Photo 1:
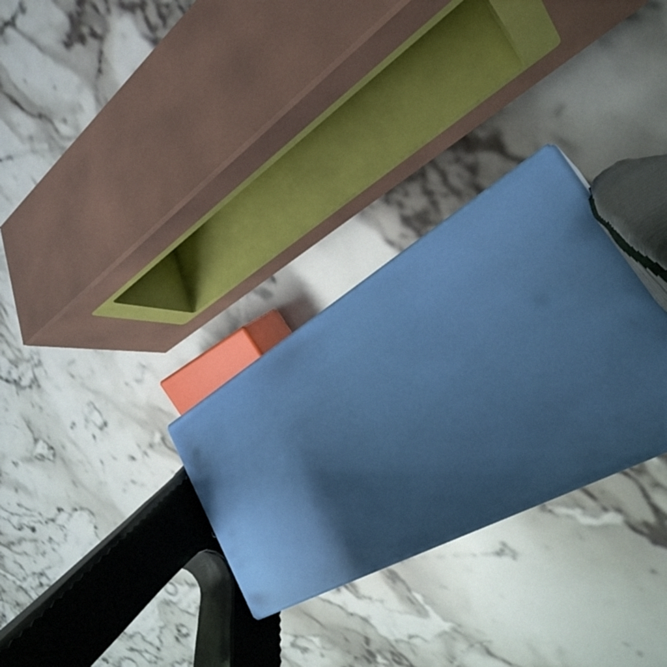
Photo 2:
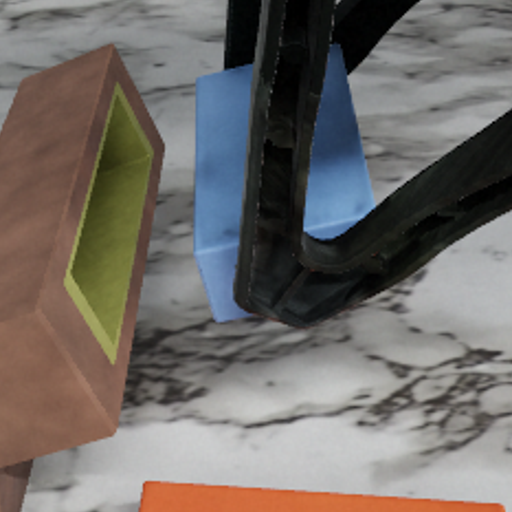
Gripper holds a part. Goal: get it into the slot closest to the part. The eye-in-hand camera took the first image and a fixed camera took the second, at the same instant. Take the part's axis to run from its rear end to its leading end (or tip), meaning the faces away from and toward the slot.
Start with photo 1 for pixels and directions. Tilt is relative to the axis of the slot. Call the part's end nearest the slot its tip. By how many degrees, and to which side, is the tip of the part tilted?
7.0° to the left
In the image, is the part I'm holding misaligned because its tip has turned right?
No
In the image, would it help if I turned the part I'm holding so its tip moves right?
Yes
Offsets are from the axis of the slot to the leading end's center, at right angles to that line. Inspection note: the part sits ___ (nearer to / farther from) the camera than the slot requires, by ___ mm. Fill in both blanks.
Farther from, 2.0 mm
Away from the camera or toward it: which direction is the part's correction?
Toward the camera.
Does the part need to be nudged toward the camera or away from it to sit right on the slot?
Toward it
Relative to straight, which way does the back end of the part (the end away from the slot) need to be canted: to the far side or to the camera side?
Camera side
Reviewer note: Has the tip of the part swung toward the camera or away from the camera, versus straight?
The tip has swung 6.5° toward the camera.
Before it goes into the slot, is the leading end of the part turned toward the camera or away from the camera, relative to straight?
toward
